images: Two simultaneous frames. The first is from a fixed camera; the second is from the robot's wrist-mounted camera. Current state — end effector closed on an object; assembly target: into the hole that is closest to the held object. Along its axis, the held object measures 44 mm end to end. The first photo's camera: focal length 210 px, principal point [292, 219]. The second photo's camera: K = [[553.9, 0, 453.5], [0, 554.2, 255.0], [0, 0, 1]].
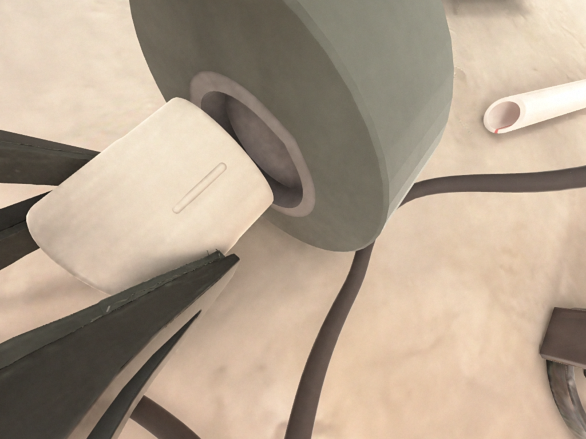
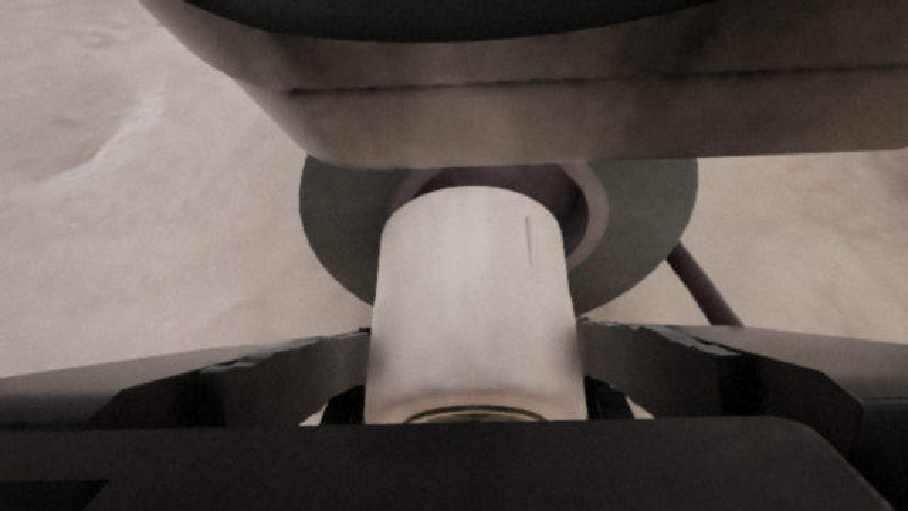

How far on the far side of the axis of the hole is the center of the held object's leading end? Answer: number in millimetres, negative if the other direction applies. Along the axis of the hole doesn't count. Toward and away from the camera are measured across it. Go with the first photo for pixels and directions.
3.3

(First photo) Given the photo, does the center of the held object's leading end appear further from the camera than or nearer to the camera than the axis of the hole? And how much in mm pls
3.3 mm further

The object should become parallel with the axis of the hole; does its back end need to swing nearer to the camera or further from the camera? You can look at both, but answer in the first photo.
nearer

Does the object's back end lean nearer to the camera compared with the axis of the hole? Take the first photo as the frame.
no

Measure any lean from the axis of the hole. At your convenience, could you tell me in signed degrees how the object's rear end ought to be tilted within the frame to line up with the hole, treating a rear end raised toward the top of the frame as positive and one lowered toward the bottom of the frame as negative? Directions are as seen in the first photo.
+2.9°

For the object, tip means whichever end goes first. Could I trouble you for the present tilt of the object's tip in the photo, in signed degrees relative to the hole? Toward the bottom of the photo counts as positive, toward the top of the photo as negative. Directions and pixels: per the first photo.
-2.9°
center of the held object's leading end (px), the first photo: [228, 157]
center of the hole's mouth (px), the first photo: [251, 160]
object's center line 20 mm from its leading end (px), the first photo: [181, 200]
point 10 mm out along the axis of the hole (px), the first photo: [229, 179]
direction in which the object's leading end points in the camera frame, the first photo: [0.65, -0.73, 0.21]
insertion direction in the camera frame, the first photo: [0.63, -0.70, 0.34]
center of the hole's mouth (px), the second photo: [496, 227]
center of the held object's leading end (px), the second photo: [471, 242]
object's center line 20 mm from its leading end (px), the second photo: [472, 319]
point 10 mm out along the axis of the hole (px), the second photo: [499, 259]
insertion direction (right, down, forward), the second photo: [-0.02, -0.75, 0.66]
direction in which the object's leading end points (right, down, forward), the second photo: [0.00, -0.83, 0.55]
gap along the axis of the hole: 4.2 mm
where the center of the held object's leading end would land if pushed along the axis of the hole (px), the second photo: [470, 228]
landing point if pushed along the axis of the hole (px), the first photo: [237, 149]

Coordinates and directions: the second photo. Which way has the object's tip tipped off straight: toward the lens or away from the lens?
Toward the lens, by 7.4°.

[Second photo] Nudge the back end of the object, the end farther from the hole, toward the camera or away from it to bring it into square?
Toward the camera
